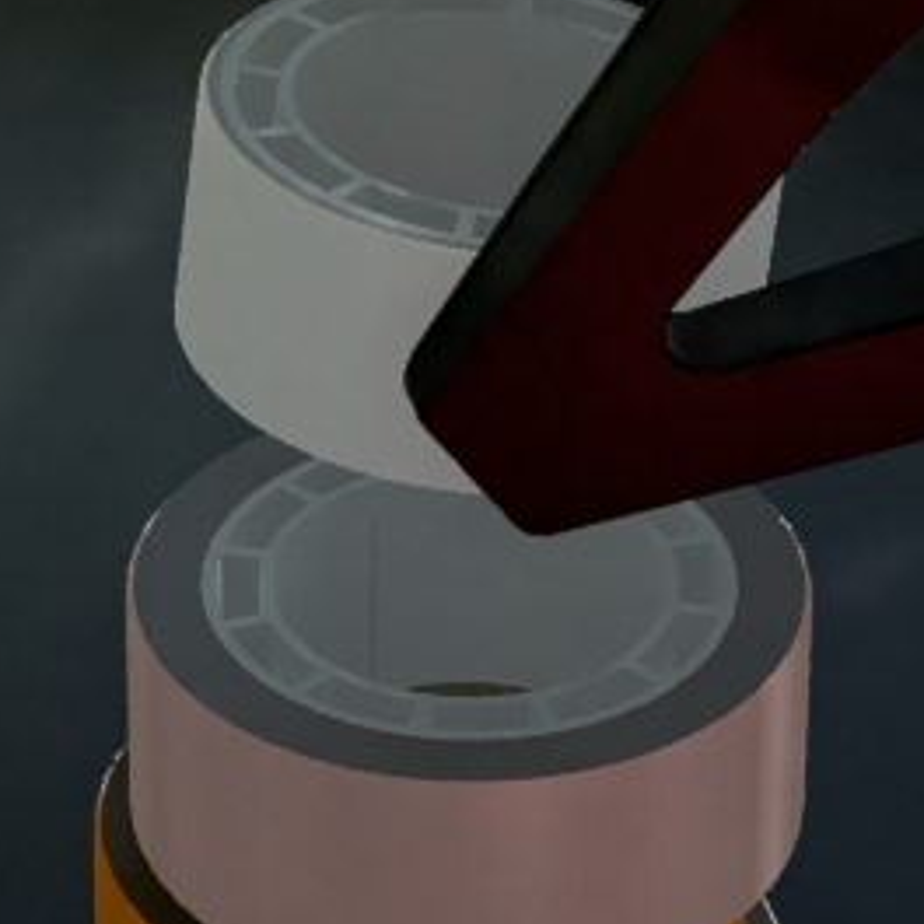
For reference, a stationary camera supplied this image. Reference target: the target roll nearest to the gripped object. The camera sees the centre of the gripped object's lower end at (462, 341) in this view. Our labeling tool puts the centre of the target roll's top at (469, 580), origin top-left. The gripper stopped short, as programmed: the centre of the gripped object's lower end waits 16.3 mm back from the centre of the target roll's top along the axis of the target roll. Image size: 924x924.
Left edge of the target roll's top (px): (123, 577)
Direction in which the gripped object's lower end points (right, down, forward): [-0.13, 0.87, 0.47]
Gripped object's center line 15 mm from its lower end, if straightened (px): (465, 139)
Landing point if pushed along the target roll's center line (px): (460, 552)
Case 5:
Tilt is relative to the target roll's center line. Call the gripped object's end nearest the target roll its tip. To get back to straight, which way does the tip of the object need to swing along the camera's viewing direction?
Away from the camera
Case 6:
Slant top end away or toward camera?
toward
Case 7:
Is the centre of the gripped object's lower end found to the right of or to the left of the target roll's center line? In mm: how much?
Left, 0.6 mm
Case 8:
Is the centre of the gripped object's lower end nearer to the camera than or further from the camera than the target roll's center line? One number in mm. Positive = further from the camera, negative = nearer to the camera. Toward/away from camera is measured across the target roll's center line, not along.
3.1
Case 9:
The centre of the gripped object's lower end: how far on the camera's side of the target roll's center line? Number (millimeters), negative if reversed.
-3.1
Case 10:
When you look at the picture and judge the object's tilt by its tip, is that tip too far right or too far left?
The tip is too far left.
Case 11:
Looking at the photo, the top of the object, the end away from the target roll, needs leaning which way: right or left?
left
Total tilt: 6.5 degrees
